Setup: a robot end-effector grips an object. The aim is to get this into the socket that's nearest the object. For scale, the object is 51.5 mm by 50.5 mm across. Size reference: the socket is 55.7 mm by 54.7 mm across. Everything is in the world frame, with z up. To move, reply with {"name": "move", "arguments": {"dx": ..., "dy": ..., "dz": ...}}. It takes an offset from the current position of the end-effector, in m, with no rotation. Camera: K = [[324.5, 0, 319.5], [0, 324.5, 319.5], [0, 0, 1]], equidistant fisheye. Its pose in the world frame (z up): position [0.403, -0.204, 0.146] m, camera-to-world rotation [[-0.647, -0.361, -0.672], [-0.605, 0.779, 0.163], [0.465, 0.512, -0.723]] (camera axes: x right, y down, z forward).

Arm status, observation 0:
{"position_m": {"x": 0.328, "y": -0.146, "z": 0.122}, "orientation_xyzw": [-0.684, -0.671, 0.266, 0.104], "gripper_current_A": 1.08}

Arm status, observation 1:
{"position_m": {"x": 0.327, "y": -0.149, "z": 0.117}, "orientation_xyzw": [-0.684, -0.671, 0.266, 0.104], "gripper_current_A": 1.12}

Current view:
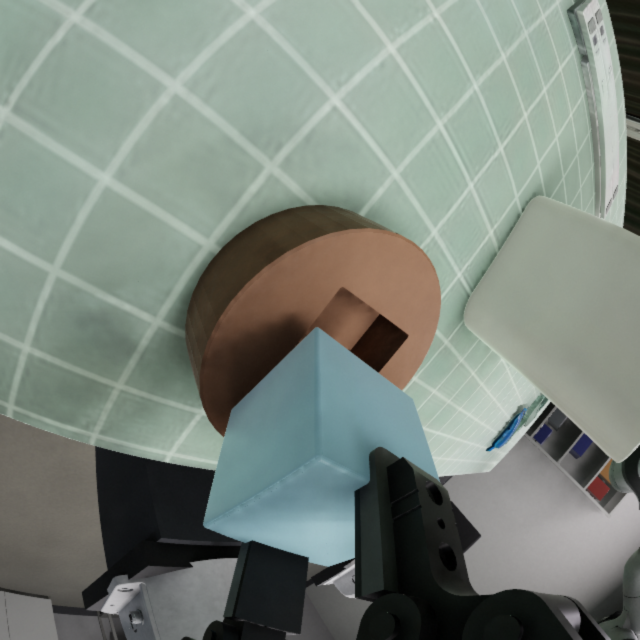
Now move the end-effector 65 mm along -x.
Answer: {"name": "move", "arguments": {"dx": -0.065, "dy": 0.000, "dz": 0.000}}
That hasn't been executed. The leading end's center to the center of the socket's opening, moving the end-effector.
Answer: {"name": "move", "arguments": {"dx": -0.012, "dy": -0.013, "dz": -0.016}}
